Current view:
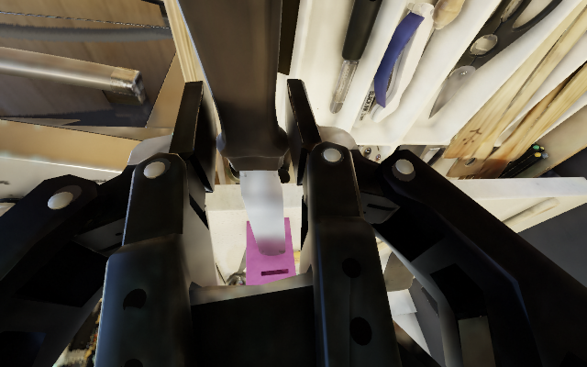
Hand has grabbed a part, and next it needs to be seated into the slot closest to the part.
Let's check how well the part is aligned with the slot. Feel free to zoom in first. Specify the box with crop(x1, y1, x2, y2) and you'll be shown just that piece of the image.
crop(220, 210, 320, 310)
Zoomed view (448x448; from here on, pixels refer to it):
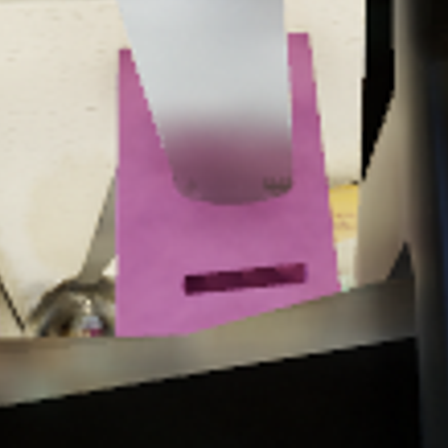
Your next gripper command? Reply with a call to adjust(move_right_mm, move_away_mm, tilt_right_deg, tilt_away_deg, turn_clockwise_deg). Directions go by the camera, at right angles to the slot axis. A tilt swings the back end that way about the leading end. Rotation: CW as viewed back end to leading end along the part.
adjust(1.1, -13.0, 1, 0, -4)
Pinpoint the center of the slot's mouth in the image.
x=245, y=278
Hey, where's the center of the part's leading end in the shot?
x=236, y=202
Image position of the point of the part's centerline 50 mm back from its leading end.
x=226, y=121
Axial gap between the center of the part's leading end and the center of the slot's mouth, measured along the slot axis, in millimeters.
Hard to tell from nearly end-on: probably 13 to 41 mm. A side view would settle it.
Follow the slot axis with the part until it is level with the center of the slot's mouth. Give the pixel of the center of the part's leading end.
x=238, y=227
